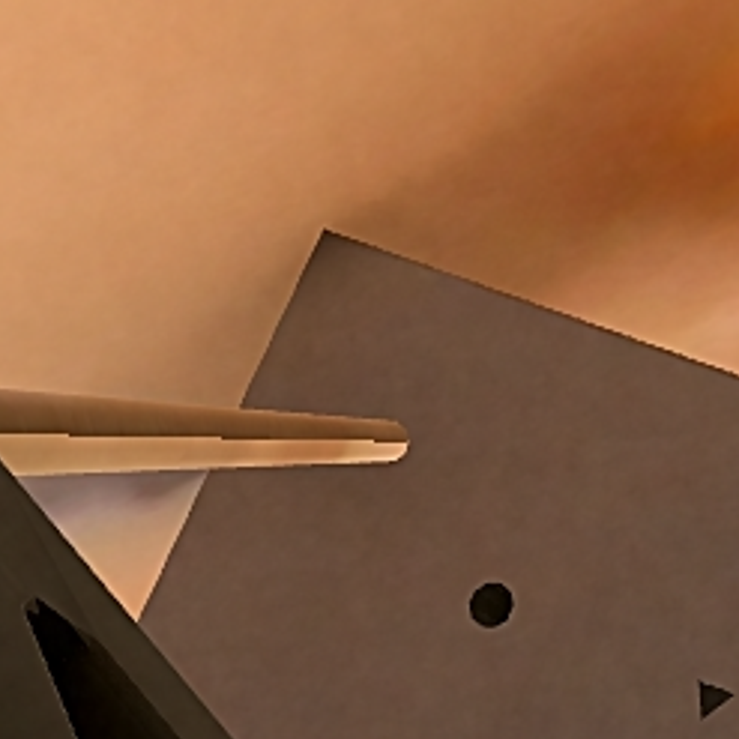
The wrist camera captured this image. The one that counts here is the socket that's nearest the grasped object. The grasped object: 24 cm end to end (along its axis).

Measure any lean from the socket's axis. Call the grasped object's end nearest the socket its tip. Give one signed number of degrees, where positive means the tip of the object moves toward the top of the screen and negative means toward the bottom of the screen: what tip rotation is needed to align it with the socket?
-18
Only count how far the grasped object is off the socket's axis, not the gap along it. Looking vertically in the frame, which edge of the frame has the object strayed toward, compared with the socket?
The top edge
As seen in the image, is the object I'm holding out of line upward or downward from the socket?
upward
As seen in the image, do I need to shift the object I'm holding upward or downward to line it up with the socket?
downward
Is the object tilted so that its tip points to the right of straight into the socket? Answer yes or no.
no
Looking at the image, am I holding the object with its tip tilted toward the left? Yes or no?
Yes
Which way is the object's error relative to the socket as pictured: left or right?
Right
